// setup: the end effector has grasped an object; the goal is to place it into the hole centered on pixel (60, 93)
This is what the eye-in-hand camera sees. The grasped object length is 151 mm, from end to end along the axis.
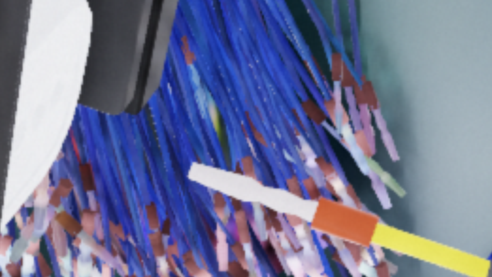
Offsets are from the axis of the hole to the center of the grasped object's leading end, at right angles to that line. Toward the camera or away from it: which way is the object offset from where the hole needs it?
Away
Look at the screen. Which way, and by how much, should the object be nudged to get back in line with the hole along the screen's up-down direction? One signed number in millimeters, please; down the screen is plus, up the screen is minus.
-2.6 mm
